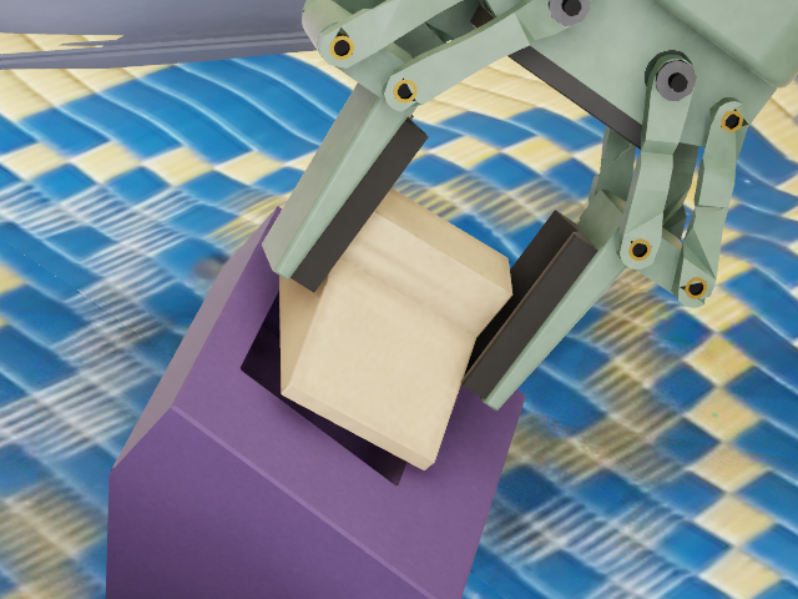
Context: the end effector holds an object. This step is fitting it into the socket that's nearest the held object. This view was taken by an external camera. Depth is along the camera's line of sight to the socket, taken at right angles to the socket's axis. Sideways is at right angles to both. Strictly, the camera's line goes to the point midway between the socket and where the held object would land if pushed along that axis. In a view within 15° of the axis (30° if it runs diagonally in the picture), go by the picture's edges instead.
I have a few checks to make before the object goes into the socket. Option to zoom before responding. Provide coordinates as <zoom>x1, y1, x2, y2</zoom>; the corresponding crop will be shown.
<zoom>150, 149, 600, 599</zoom>
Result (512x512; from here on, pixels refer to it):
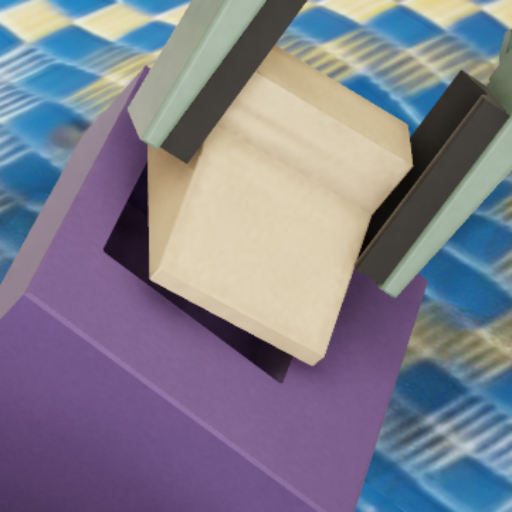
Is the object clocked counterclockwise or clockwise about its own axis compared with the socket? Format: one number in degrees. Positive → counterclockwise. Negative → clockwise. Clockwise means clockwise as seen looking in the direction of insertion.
18.6
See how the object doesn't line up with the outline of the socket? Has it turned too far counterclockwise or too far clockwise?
counterclockwise
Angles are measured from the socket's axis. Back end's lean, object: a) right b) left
a
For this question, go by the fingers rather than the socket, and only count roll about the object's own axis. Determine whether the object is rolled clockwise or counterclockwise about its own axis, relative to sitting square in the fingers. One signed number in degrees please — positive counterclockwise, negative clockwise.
6.9
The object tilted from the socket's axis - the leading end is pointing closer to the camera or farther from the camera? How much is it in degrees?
3.4° closer
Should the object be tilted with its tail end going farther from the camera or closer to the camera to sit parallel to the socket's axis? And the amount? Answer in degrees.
3.4° closer
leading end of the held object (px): (229, 248)
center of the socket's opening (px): (221, 254)
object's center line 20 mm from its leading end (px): (284, 198)
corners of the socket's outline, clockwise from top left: (163, 129), (330, 257), (282, 384), (102, 250)
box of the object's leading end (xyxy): [145, 131, 313, 367]
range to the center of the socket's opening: 60.8 cm
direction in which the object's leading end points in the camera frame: [-0.64, 0.58, 0.50]
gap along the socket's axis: 2.8 mm
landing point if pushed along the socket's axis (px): (222, 255)
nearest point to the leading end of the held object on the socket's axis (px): (227, 247)
